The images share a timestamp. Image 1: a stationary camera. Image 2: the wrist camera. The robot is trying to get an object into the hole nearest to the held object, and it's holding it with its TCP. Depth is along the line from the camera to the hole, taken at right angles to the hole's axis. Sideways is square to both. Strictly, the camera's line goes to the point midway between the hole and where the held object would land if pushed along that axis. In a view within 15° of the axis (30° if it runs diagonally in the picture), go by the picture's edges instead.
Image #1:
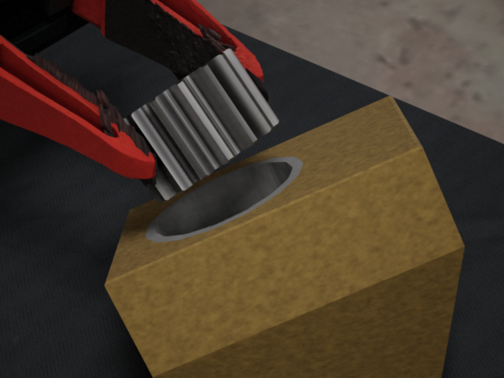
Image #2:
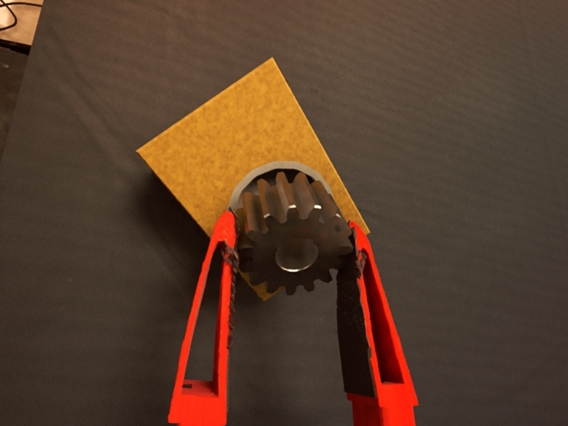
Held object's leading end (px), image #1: (219, 162)
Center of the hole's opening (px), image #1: (223, 197)
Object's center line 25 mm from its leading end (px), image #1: (170, 90)
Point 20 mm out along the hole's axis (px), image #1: (194, 137)
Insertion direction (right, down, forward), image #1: [0.41, 0.87, 0.26]
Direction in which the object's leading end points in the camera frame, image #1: [0.56, 0.82, 0.11]
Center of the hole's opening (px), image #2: (282, 215)
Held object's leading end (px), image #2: (285, 215)
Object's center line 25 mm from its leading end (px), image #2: (296, 254)
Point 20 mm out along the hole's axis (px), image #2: (291, 232)
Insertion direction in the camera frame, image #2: [-0.19, -0.35, 0.92]
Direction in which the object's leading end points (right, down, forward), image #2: [-0.16, -0.55, 0.82]
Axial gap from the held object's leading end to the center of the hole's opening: 10.7 mm
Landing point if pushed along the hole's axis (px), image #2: (280, 207)
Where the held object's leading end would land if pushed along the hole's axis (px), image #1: (234, 194)
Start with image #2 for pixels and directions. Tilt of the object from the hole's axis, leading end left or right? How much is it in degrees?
Right, 7°
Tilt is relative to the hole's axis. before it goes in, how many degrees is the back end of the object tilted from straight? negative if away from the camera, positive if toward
-11°
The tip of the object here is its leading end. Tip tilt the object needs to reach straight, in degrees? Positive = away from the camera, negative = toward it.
+11°
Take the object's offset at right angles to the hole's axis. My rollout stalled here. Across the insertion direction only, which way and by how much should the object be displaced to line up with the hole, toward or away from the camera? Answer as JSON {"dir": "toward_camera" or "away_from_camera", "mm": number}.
{"dir": "away_from_camera", "mm": 3.7}
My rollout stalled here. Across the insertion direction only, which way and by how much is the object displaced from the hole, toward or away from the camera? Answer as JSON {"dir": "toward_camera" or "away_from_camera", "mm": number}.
{"dir": "toward_camera", "mm": 3.7}
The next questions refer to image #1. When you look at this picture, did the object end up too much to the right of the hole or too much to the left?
right
